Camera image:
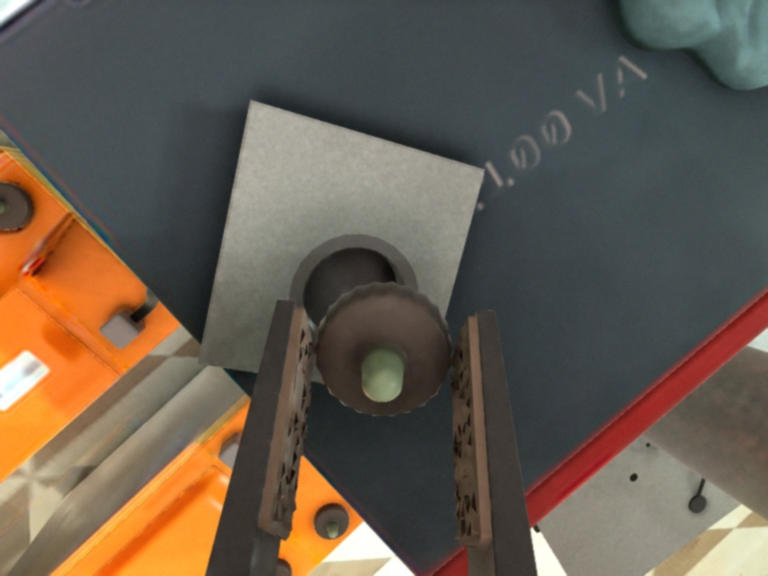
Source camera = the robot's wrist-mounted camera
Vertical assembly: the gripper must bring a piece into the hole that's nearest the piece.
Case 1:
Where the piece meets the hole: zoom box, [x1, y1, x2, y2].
[210, 150, 490, 430]
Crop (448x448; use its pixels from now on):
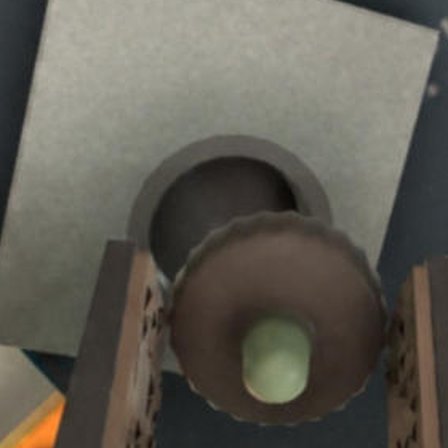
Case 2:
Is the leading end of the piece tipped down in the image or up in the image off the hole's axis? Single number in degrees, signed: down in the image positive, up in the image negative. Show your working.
Leading end at (278, 308)
20 mm back along its center line: (275, 367)
If it were straight, that would be at (306, 349)
The difference has a component of 17.3 px down in the image
At about 6.59 px/mm, that's 17.3 / 6.59 = 2.6 mm
Its rear end leans asin(2.6 / 20) = 7° that way, so its leading end points up in the image
So: -7
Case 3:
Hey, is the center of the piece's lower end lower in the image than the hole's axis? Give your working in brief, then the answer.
Leading end at (278, 308), hole at (233, 239)
Gap along the axis ≈ 38.5 mm
Pushed straight in, it lands at (242, 256)
Its miss has a component of 18.0 px down in the image
Scale that way ≈ 4.45 px/mm
Offset = 18.0 / 4.45 = 4.0 mm
So: yes
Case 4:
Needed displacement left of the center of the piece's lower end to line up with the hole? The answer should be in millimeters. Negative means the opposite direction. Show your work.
Leading end at (278, 308), hole at (233, 239)
Gap along the axis ≈ 38.5 mm
Pushed straight in, it lands at (242, 256)
Its miss has a component of 9.3 px right
Scale that way ≈ 4.52 px/mm
Offset = 9.3 / 4.52 = 2.1 mm
So: 2.1
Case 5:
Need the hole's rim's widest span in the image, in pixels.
169
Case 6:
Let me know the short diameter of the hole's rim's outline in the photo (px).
162
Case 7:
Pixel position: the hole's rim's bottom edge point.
(234, 319)
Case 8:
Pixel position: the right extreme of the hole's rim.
(314, 235)
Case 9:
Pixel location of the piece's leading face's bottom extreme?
(278, 401)
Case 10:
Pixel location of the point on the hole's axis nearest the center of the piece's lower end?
(266, 286)
